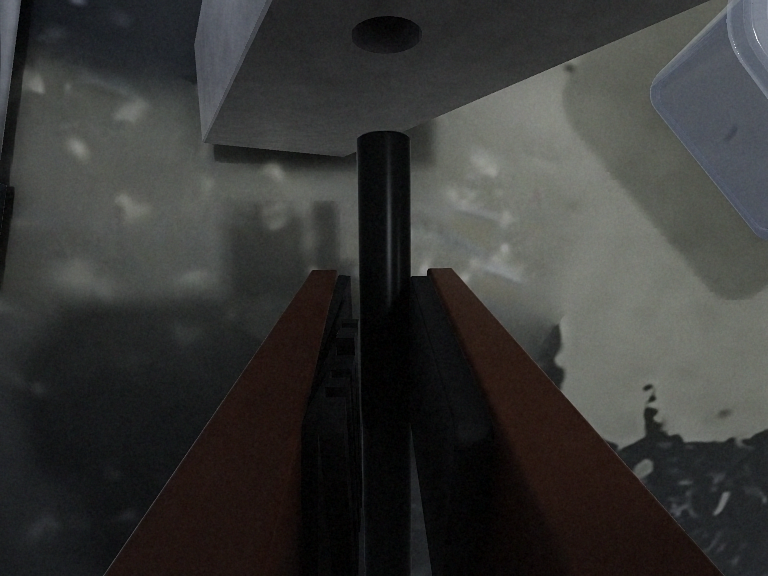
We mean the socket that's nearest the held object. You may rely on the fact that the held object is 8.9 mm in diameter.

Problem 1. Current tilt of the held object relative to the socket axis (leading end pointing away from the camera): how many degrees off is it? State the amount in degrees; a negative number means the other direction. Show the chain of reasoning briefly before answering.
If it were straight, the held object would be seen about 76° from end-on
It's seen about 75° from end-on
Its tail end leans 76 - 75 = 1° nearer to the camera, so its leading end points further from the camera
=> 1

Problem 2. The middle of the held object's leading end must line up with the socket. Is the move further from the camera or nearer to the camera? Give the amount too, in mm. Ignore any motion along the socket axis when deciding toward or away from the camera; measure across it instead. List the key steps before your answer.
Leading end at (383, 137), socket at (386, 36)
Gap along the axis ≈ 12.4 mm
Pushed straight in, it lands at (382, 55)
Its miss has a component of 19.2 px further from the camera
Scale that way ≈ 3.25 px/mm
Offset = 19.2 / 3.25 = 5.9 mm
=> nearer, 5.9 mm
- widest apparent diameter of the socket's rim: 71 px
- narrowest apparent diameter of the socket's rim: 37 px
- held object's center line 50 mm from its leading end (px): (386, 424)
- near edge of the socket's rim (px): (386, 15)
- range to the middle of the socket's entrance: 6.5 cm
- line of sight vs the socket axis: 64°
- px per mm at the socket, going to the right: 6.9
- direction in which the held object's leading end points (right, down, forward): [-0.01, -0.99, -0.12]
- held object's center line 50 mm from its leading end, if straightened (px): (387, 420)
